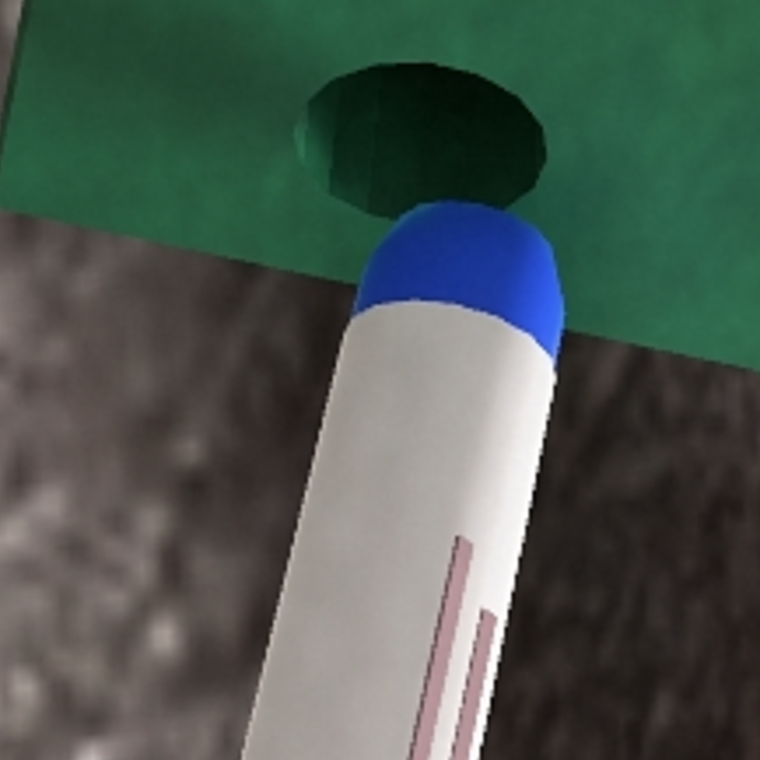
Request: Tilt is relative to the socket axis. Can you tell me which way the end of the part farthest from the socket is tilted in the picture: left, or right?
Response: Left
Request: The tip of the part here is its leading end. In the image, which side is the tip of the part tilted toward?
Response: Right
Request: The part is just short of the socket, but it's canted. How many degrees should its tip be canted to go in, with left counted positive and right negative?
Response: +7°
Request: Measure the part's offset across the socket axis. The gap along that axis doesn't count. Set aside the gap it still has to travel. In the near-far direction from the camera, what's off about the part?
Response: It's too far from the camera.
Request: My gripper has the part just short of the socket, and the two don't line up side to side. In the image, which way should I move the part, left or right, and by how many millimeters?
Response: Left, 3.5 mm
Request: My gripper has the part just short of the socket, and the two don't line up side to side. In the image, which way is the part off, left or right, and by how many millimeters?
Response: Right, 3.5 mm
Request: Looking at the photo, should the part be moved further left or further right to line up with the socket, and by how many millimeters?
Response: Further left, 3.5 mm
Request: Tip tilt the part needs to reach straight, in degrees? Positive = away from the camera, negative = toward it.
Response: +6°
